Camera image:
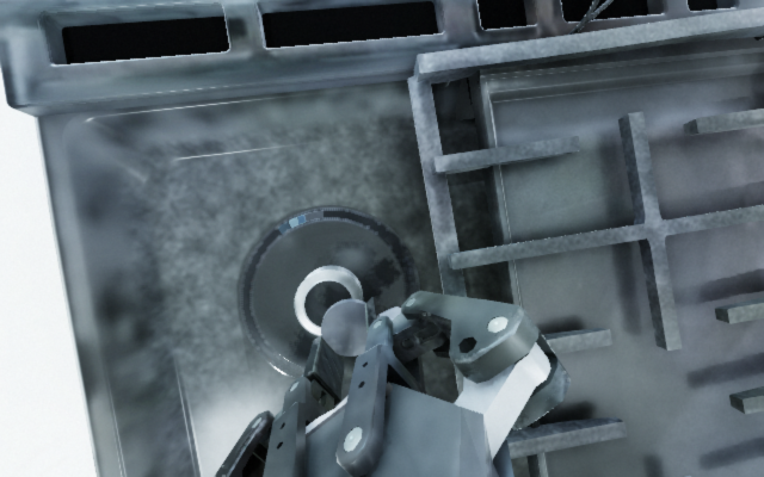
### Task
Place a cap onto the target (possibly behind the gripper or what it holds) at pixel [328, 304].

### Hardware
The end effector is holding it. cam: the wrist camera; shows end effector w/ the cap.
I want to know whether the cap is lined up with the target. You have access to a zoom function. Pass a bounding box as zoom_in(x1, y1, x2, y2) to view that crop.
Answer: zoom_in(260, 240, 440, 420)
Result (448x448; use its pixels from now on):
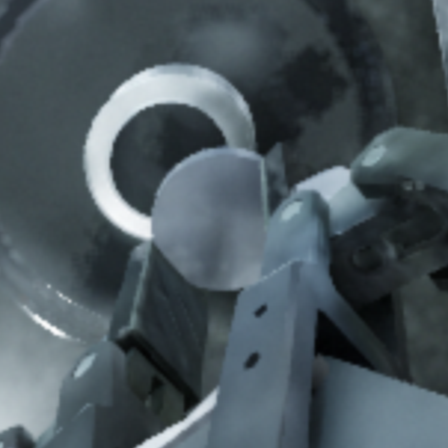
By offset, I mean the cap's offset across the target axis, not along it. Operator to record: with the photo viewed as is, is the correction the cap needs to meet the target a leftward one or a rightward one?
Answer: Leftward
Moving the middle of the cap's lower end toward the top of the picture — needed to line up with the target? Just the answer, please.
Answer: Yes
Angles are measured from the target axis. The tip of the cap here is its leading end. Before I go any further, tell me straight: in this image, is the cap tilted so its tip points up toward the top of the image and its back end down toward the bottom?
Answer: Yes
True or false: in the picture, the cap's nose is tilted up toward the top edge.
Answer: True
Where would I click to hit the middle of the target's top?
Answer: (170, 160)
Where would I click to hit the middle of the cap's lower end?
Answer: (225, 213)
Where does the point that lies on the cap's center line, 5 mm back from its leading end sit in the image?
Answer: (224, 223)
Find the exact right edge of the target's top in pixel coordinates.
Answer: (233, 158)
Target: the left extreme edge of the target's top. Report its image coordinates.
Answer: (105, 161)
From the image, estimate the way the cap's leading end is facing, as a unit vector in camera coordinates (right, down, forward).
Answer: [-0.10, -0.15, 0.98]
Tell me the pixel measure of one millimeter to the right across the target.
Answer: 3.9
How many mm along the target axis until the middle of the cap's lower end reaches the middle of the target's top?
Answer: Can't tell exactly from nearly end-on: roughly 8 to 28 mm. A side view would help.
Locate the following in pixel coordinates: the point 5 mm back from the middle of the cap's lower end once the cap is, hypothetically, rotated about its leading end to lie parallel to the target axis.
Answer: (224, 219)
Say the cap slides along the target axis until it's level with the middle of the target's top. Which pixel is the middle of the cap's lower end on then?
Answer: (225, 201)
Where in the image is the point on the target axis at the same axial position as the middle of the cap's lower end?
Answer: (166, 169)
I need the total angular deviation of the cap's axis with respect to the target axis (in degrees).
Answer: 10°
